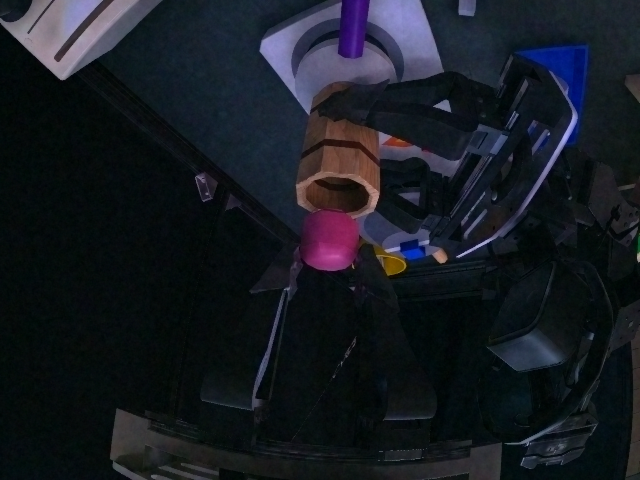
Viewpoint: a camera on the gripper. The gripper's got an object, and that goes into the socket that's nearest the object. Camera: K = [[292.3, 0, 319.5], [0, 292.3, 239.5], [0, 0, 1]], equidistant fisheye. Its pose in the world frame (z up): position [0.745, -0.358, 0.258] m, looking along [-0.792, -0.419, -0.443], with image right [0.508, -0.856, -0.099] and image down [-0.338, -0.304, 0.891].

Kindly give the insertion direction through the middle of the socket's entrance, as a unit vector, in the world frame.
[0.00, 0.00, -1.00]
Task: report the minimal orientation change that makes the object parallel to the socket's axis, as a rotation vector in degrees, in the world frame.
[-1, 1, 0]
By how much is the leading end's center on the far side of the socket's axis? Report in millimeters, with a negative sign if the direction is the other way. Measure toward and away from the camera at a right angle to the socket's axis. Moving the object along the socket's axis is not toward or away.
2.4
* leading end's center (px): (331, 217)
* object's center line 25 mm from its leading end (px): (327, 264)
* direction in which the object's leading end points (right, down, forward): [0.10, -0.90, 0.43]
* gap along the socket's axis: 10.3 mm
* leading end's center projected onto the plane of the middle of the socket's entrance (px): (332, 201)
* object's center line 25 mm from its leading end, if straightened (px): (327, 263)
